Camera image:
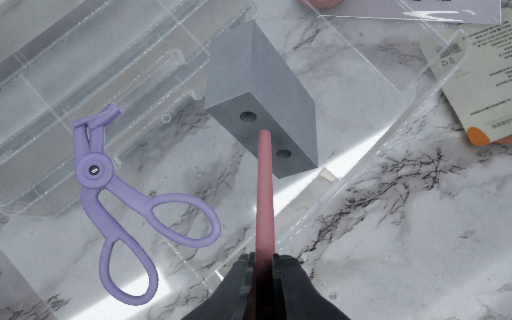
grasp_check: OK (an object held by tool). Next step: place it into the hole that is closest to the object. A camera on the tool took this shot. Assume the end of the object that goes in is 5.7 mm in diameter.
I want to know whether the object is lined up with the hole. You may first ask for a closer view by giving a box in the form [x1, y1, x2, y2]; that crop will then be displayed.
[190, 70, 320, 200]
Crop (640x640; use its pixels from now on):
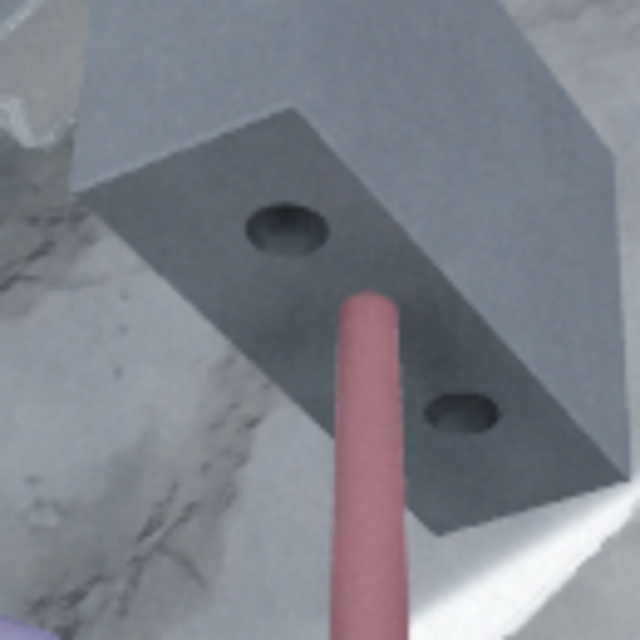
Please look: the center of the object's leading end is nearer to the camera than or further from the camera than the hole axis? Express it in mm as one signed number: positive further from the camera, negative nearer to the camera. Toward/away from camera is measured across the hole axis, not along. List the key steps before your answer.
Leading end at (367, 305), hole at (286, 231)
Gap along the axis ≈ 5.3 mm
Pushed straight in, it lands at (368, 253)
Its miss has a component of 19.8 px further from the camera
Scale that way ≈ 7.86 px/mm
Offset = 19.8 / 7.86 = 2.5 mm
So: 2.5
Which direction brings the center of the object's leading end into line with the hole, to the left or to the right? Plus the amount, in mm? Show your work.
Leading end at (367, 305), hole at (286, 231)
Gap along the axis ≈ 5.3 mm
Pushed straight in, it lands at (368, 253)
Its miss has a component of 82.7 px to the right
Scale that way ≈ 12.44 px/mm
Offset = 82.7 / 12.44 = 6.6 mm
So: Left, 6.6 mm
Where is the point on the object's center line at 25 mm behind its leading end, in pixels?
(368, 577)
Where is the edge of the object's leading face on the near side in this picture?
(368, 287)
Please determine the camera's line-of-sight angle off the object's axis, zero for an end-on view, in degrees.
53°
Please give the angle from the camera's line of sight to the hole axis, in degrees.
51°
